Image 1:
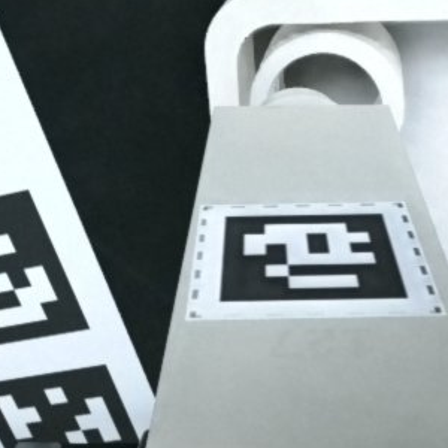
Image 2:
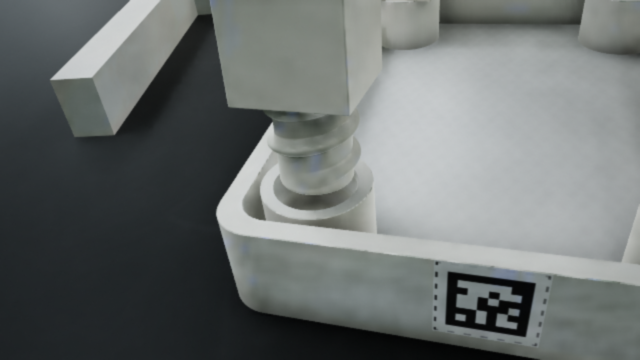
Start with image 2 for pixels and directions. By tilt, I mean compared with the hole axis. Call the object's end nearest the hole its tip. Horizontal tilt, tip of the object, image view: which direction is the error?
Left
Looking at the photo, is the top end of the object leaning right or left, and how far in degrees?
Right, 2.1°
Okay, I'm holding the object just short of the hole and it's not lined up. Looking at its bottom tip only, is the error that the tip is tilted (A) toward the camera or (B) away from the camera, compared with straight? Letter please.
A
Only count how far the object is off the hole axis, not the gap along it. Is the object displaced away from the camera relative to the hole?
No
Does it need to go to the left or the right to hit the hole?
left
